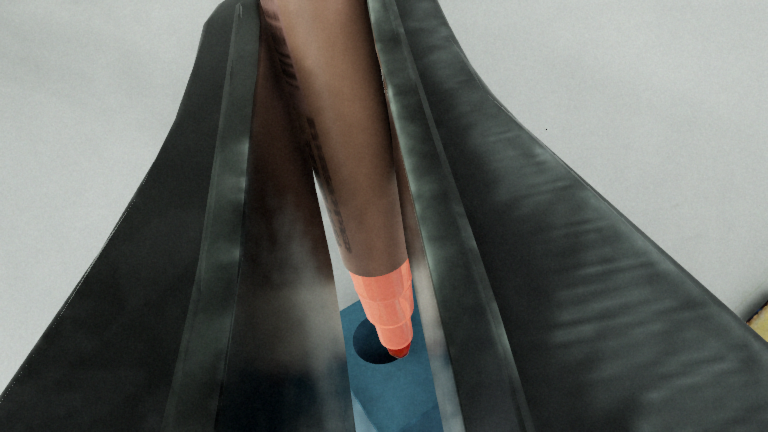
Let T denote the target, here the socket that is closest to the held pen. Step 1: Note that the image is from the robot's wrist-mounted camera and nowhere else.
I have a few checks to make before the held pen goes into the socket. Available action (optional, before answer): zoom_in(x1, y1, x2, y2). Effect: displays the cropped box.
zoom_in(270, 112, 590, 432)
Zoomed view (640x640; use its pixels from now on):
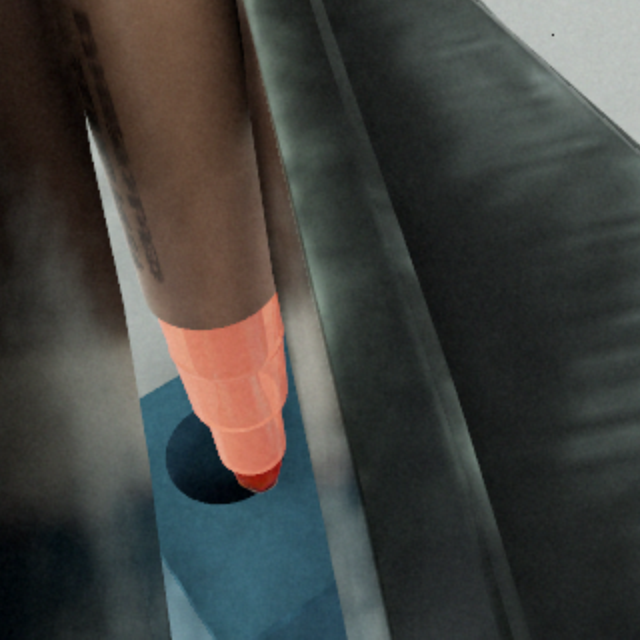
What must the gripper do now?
Tilt the held pen's rear end 5° to the near side, pivoting on its leading end. Move the held pen 2.7 mm left and 7.0 mm to the far side. Then guide it straight in.
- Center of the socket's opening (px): (224, 450)
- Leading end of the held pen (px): (263, 485)
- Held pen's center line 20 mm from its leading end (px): (228, 337)
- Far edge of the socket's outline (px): (212, 403)
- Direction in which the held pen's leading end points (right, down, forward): [0.16, 0.75, 0.64]
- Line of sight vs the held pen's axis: 37°
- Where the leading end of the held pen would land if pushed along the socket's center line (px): (268, 503)
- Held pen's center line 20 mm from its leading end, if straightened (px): (230, 353)
